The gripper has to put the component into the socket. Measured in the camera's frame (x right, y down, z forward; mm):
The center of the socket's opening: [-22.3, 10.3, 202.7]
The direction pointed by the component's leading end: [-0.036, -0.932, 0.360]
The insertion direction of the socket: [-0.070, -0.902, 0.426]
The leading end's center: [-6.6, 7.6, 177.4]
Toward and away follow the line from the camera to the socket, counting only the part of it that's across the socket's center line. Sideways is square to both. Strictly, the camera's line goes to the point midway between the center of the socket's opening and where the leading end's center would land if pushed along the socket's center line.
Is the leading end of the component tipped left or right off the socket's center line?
right
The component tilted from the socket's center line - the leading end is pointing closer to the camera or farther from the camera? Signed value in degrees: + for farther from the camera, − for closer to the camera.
-4.2
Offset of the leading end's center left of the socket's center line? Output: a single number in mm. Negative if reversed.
-13.8
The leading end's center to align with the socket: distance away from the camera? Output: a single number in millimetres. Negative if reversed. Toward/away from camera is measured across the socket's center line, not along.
24.8
